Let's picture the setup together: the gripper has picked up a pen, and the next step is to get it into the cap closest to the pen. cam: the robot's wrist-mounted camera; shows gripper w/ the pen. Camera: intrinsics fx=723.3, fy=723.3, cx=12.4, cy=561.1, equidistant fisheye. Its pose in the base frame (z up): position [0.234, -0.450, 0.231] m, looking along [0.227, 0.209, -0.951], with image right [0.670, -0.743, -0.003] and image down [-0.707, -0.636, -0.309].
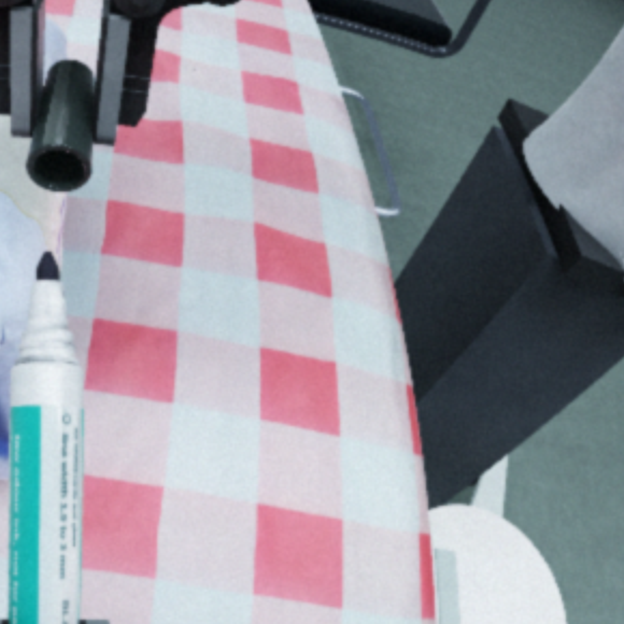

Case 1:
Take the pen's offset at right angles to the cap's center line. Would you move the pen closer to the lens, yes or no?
No

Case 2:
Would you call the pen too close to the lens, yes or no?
Yes

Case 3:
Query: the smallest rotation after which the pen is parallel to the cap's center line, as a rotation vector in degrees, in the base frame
[-14, 19, -6]

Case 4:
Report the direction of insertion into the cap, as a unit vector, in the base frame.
[0.81, 0.58, 0.00]

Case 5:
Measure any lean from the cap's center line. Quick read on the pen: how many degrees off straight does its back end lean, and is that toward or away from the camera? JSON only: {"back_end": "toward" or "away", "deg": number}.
{"back_end": "away", "deg": 24}

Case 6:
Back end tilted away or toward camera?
away

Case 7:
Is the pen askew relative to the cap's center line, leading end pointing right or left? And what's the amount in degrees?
6 degrees left

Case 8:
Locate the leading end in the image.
(47, 252)

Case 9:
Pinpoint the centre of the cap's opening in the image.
(58, 169)

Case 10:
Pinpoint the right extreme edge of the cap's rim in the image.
(84, 172)

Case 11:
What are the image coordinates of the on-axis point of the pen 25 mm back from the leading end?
(47, 361)

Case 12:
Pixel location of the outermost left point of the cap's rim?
(33, 166)

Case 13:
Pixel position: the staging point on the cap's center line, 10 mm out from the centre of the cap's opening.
(55, 195)

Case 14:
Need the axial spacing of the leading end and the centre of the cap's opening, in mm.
30.7

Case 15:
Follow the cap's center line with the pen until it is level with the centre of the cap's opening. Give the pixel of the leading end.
(58, 164)
